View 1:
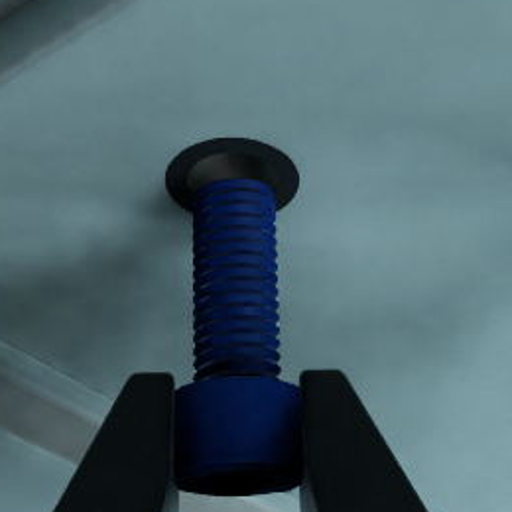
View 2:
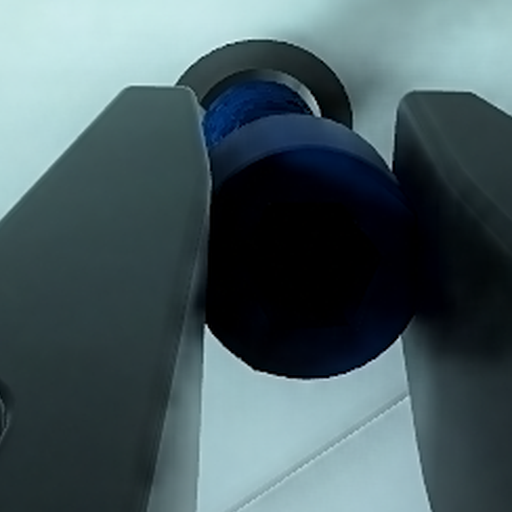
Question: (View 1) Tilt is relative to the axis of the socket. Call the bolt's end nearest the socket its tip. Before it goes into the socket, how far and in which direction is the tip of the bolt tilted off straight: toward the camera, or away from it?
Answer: 12° toward the camera

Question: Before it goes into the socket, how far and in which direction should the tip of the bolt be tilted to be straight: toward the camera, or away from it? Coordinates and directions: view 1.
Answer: 12° away from the camera

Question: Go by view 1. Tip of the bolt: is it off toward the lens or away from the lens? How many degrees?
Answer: Toward the lens, 12°
